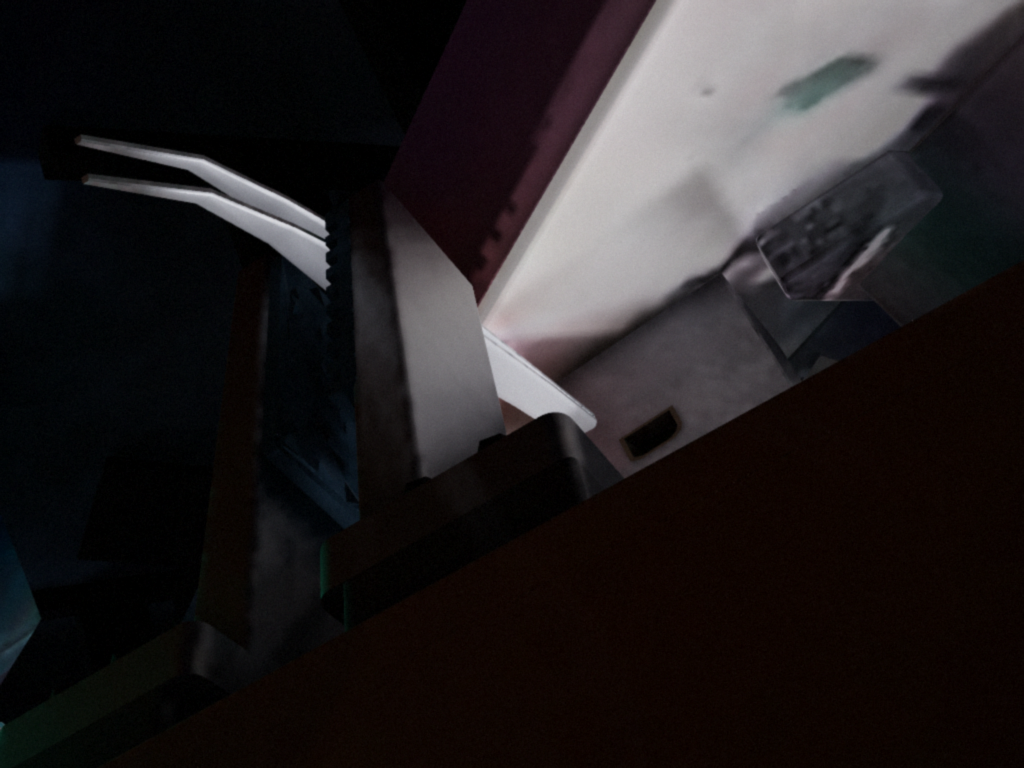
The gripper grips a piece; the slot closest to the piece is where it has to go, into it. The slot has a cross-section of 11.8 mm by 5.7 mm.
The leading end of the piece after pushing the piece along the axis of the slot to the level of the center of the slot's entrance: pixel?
(606, 444)

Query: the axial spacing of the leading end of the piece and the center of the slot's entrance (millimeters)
12.8 mm

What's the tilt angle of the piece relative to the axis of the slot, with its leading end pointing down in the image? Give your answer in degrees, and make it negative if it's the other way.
-1

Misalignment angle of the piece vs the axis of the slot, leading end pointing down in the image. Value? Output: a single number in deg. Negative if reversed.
-1

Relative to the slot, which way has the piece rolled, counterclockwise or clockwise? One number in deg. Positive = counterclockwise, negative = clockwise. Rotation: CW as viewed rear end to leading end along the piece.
-6

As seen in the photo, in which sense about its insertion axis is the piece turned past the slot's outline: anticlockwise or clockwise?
clockwise

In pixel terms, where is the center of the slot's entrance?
(652, 435)

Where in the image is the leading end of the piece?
(583, 428)

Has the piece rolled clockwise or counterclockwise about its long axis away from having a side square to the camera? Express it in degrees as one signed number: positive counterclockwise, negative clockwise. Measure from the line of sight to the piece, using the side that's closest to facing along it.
-33

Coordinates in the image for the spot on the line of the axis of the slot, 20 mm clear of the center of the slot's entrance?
(617, 409)

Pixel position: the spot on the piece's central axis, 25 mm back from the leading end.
(533, 396)

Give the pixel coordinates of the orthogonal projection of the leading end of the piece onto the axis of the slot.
(630, 418)

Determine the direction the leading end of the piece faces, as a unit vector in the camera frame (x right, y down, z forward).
[0.44, 0.28, 0.85]

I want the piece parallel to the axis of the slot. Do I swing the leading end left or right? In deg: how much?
right, 1°

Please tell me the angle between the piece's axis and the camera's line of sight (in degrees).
27°
